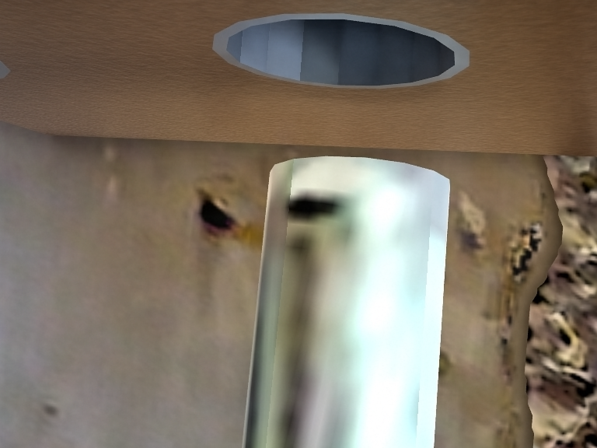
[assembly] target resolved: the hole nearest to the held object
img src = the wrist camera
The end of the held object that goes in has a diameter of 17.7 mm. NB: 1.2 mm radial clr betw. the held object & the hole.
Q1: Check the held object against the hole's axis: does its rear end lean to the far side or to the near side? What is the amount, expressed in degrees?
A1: Near side, 6 degrees
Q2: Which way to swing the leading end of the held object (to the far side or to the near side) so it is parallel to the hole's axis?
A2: Near side
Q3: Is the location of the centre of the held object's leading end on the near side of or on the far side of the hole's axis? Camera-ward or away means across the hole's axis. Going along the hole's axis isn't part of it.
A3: Far side
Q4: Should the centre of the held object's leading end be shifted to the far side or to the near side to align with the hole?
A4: Near side
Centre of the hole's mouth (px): (339, 57)
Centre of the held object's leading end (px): (359, 179)
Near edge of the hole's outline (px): (339, 19)
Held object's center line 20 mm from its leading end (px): (342, 383)
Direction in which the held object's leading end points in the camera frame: [0.09, -0.98, 0.15]
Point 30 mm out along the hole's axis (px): (314, 396)
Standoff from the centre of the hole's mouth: 9.9 mm
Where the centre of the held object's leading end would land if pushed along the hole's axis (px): (366, 81)
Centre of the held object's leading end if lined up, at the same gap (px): (331, 167)
